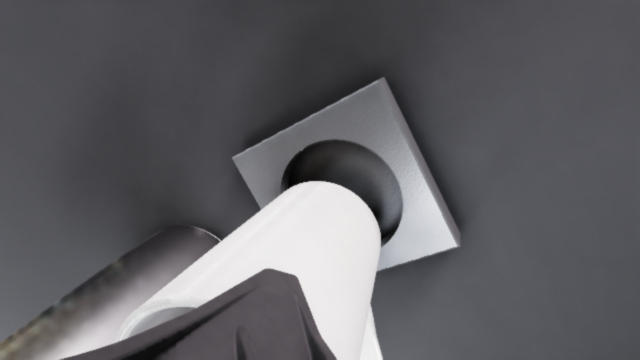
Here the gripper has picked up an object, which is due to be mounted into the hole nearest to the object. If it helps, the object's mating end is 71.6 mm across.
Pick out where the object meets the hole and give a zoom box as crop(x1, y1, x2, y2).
crop(170, 50, 480, 360)
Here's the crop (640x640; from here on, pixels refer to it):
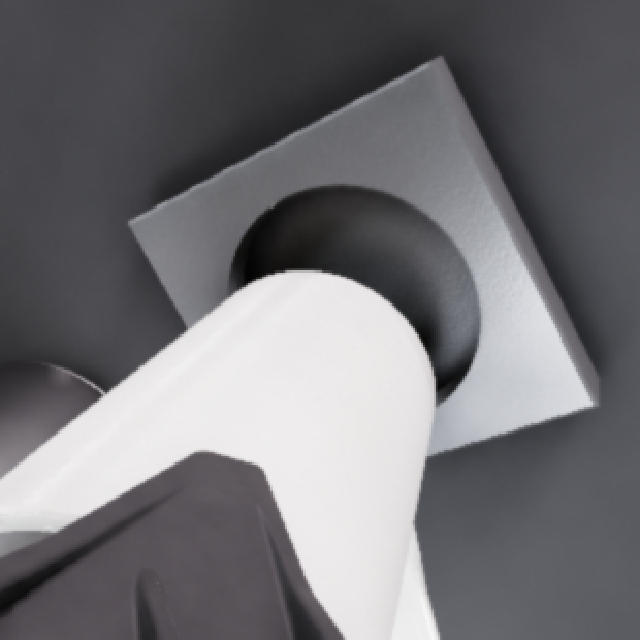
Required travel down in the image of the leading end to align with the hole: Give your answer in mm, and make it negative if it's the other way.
-20.0
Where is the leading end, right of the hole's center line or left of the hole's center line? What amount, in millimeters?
left, 7.4 mm
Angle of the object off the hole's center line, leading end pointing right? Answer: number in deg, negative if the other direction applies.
-1
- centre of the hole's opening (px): [348, 312]
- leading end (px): [317, 379]
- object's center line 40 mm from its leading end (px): [273, 452]
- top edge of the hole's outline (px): [350, 184]
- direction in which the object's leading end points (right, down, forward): [0.29, -0.34, 0.89]
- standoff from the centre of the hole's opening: 6.0 mm
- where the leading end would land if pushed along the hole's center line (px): [323, 370]
